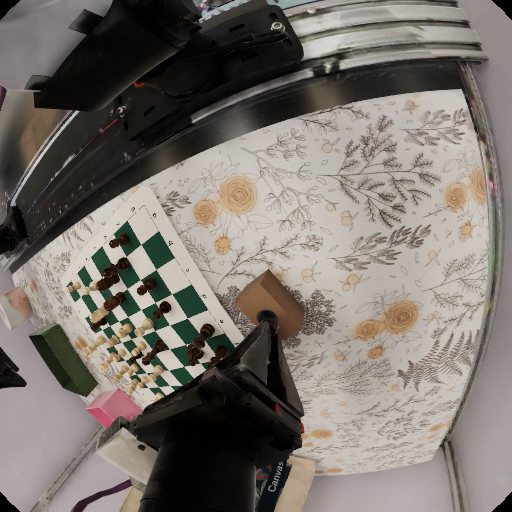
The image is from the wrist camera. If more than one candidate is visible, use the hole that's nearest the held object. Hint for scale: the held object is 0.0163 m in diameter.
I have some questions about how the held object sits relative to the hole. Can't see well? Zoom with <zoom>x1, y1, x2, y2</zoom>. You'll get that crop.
<zoom>240, 270, 340, 370</zoom>
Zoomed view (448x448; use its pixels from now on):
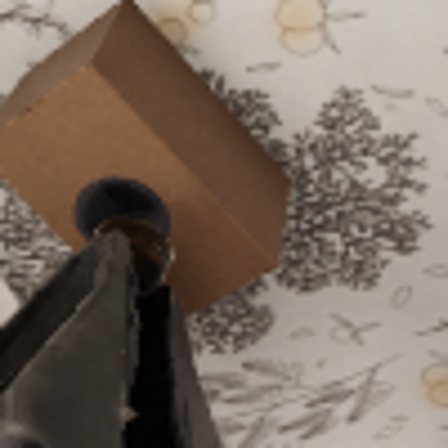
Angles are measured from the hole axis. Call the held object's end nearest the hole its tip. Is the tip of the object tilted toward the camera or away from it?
toward
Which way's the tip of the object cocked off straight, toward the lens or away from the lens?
Toward
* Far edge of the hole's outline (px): (110, 248)
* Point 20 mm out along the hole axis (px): (100, 273)
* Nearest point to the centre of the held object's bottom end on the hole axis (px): (103, 263)
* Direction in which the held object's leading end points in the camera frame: [0.33, -0.45, 0.83]
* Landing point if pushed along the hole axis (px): (149, 201)
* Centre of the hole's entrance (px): (121, 218)
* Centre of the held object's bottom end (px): (133, 246)
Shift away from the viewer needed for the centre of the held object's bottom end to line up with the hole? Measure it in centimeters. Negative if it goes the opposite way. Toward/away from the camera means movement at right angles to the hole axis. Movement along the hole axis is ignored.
0.68
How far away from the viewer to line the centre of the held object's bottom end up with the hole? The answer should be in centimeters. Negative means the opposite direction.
0.68
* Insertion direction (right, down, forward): [0.25, -0.33, 0.91]
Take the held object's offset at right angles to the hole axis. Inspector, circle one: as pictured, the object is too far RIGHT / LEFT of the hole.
Right
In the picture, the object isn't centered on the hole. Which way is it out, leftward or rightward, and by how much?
Rightward, 4.4 mm
